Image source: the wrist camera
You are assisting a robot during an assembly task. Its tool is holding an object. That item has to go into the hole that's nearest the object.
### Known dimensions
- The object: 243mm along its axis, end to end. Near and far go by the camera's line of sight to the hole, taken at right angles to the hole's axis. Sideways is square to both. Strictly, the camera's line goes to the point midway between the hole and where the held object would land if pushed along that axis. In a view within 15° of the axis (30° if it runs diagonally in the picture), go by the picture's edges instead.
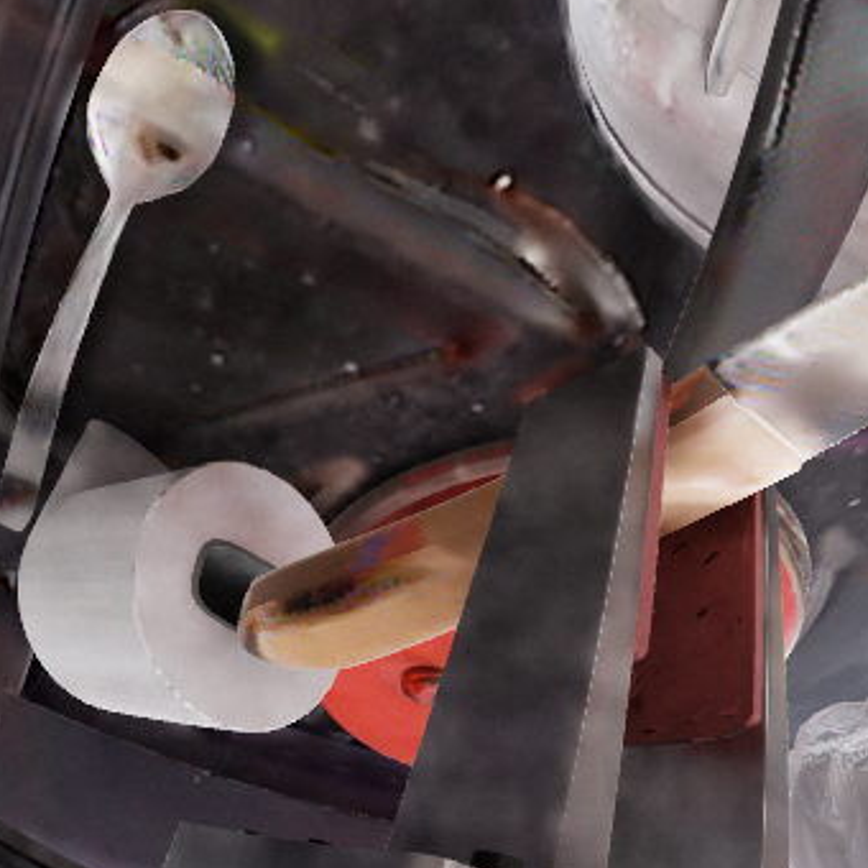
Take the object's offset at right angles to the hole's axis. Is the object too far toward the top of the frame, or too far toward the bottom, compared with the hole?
Too far toward the bottom
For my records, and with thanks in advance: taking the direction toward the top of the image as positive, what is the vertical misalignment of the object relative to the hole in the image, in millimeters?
-9.0 mm
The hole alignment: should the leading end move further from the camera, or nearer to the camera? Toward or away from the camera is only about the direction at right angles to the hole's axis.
further
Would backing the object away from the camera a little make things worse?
No
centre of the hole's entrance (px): x=251, y=596
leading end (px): x=268, y=636
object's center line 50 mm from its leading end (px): x=436, y=569
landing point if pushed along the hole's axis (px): x=241, y=636
